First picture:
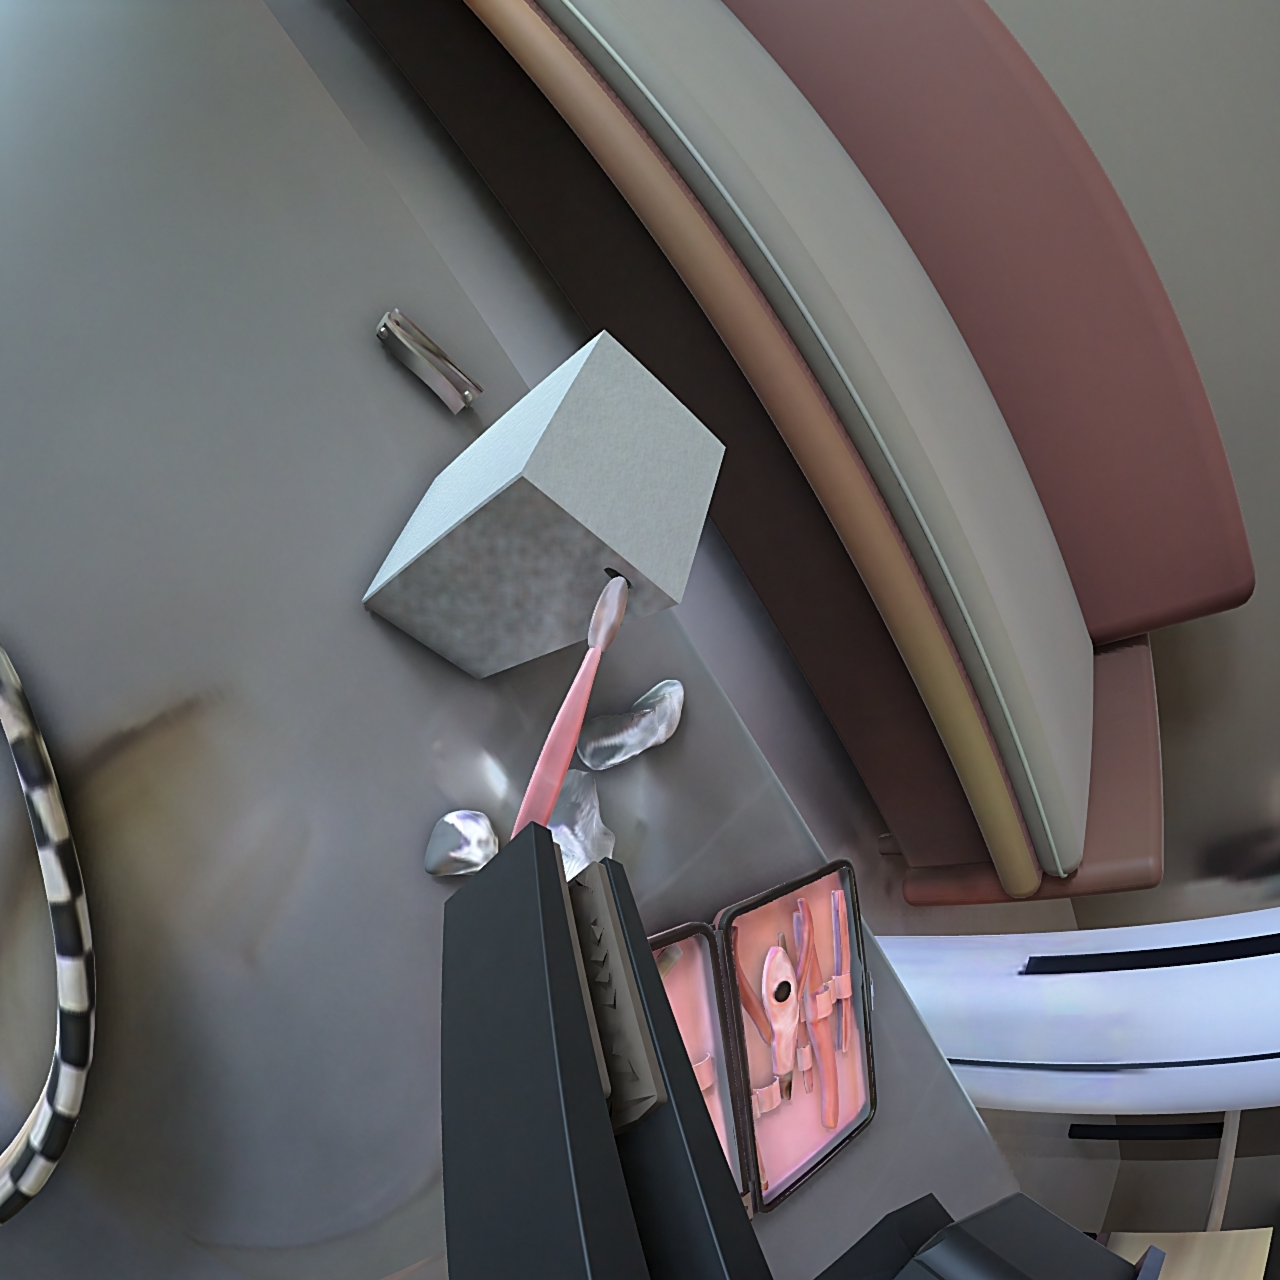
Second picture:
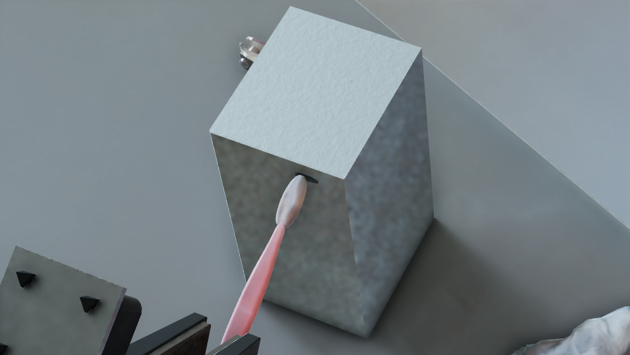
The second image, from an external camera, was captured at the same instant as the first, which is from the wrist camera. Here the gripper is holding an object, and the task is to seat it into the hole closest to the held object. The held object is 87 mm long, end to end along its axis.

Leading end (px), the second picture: (301, 176)
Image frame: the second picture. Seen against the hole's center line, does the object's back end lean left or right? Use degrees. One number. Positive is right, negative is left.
8
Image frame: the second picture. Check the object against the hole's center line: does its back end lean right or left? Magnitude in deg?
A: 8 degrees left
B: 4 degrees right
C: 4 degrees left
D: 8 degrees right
D
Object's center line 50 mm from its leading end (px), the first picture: (537, 811)
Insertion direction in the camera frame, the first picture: [0.26, -0.82, 0.51]
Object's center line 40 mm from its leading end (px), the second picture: (251, 300)
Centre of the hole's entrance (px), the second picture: (306, 178)
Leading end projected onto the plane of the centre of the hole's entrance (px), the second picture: (303, 173)
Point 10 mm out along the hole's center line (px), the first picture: (605, 616)
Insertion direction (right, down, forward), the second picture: [0.45, -0.75, 0.49]
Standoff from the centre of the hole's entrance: 1.3 mm
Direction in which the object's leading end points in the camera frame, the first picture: [0.30, -0.89, 0.35]
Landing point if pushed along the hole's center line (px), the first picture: (623, 574)
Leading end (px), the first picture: (621, 578)
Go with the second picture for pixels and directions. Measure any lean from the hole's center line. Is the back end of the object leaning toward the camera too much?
No
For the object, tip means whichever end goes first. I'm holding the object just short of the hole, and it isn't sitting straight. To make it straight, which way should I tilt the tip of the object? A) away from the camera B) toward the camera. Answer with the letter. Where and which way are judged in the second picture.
A
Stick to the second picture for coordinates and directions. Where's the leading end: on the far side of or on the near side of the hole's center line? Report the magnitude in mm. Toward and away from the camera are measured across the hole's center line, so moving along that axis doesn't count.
Near side, 1.6 mm
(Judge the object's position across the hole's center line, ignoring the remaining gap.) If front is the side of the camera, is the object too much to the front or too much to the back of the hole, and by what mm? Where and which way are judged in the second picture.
Too much to the front, 1.6 mm.
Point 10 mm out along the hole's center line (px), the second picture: (290, 204)
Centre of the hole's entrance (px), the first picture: (619, 578)
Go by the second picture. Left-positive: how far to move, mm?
-1.4 mm
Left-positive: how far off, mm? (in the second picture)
1.4 mm
